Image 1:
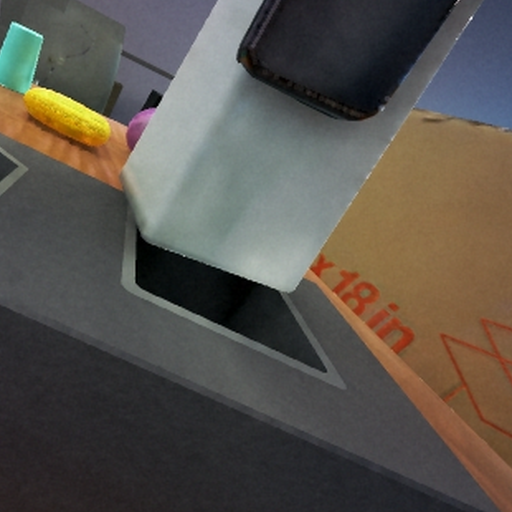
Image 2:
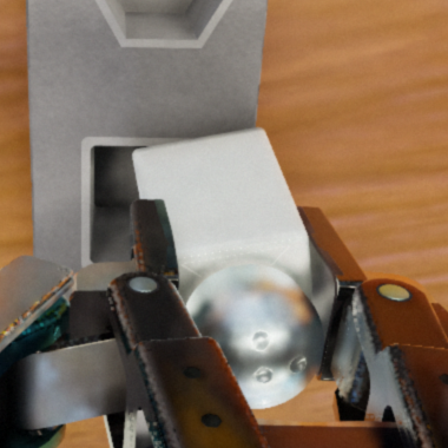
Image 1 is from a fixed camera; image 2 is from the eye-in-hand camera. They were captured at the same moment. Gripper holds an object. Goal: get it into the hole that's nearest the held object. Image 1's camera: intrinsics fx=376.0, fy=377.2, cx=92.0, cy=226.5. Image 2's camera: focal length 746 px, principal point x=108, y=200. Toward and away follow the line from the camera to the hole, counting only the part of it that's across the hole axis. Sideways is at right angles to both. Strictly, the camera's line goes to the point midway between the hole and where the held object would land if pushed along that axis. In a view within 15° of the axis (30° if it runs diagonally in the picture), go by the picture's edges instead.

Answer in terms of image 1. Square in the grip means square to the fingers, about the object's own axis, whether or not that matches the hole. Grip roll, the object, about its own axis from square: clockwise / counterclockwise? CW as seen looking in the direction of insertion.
Counterclockwise
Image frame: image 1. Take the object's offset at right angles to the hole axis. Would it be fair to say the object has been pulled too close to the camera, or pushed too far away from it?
pushed
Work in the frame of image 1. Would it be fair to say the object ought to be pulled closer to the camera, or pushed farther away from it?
pulled
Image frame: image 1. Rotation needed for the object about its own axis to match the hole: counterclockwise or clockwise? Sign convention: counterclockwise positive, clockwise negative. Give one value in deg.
-11.4
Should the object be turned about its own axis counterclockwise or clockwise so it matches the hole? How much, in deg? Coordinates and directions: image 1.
11.4° clockwise
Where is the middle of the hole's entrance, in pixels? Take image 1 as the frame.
x=214, y=275
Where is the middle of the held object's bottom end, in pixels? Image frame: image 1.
x=193, y=230
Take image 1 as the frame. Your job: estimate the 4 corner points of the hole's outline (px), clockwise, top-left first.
x=136, y=207, x=264, y=268, x=331, y=376, x=135, y=286
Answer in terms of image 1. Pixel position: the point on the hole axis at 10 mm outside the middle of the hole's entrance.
x=242, y=235
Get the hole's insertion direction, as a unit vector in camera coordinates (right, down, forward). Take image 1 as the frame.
[-0.41, 0.82, 0.40]
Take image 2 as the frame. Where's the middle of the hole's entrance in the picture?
x=154, y=207
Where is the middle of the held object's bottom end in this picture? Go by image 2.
x=205, y=197
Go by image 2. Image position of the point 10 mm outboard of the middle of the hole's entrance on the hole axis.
x=156, y=223
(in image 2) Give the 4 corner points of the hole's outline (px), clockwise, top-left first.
x=90, y=145, x=224, y=147, x=214, y=265, x=89, y=263
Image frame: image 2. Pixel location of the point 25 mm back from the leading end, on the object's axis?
x=219, y=237
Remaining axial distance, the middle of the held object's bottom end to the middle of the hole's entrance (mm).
2.4 mm
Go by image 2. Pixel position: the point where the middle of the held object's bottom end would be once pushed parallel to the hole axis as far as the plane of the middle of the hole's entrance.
x=204, y=193
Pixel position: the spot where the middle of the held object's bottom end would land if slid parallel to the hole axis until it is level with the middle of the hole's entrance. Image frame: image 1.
x=187, y=238
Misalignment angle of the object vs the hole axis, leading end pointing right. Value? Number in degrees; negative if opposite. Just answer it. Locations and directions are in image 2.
-1.2
